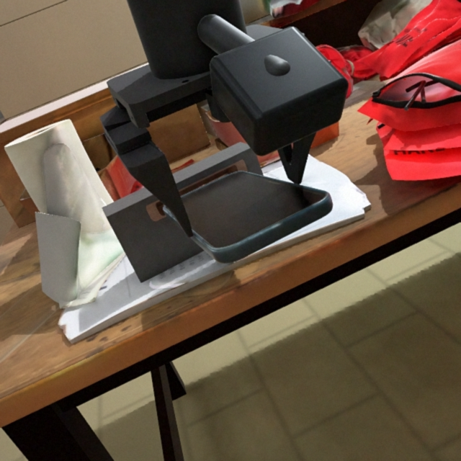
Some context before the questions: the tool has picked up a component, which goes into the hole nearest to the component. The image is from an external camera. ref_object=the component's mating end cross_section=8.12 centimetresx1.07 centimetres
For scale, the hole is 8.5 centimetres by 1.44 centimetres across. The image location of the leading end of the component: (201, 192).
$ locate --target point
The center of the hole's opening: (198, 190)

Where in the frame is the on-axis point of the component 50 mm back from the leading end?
(218, 199)
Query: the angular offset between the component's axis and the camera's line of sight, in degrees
17 degrees
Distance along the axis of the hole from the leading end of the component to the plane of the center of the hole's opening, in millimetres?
Unclear from this far: about 0 to 38 mm. A closer look would help.
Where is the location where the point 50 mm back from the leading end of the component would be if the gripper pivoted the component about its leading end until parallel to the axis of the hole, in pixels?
(220, 205)
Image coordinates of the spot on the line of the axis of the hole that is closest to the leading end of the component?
(201, 192)
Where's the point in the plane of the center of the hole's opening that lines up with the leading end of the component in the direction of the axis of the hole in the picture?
(198, 190)
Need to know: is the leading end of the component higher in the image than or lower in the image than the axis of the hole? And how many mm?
0 mm
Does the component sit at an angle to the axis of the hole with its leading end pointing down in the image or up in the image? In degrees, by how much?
Down, 5 degrees
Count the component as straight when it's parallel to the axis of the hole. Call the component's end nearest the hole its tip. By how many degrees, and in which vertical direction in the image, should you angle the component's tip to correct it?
5° up
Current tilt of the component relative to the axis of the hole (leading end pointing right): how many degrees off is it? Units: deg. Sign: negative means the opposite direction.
+2
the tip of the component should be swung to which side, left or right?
left
